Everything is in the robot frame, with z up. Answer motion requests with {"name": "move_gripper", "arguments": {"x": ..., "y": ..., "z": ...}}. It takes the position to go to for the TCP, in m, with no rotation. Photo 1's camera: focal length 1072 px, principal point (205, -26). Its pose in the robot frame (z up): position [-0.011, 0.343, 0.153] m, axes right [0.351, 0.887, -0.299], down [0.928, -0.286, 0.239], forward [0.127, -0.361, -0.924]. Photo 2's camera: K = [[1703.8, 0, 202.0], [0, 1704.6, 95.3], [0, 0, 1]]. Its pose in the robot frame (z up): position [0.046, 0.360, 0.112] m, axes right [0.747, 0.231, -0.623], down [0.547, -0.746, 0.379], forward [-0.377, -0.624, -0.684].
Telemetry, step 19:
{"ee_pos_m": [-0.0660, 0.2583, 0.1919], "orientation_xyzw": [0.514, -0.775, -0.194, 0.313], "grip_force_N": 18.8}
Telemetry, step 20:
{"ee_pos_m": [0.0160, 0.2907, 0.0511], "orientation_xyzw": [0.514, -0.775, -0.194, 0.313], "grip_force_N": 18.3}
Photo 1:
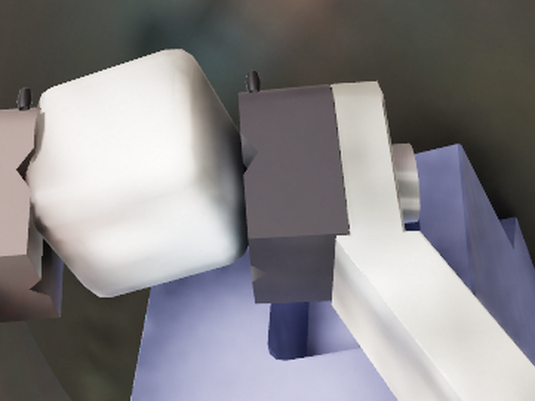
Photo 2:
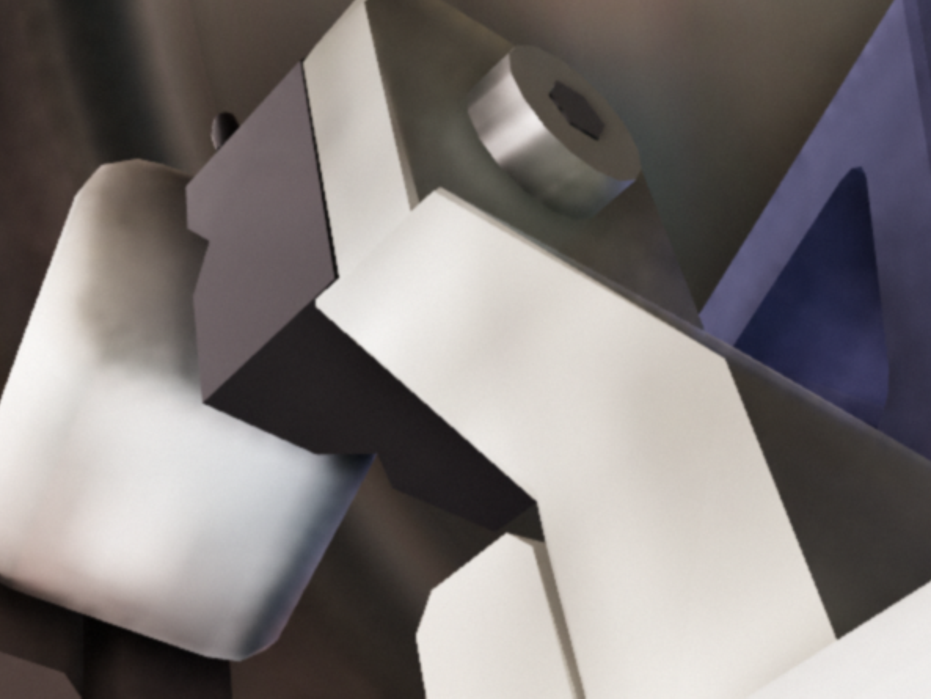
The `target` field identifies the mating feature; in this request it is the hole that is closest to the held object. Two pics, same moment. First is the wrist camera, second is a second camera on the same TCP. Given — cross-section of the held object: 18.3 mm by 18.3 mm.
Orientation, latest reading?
[0.514, -0.775, -0.194, 0.313]
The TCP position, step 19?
[-0.0660, 0.2583, 0.1919]
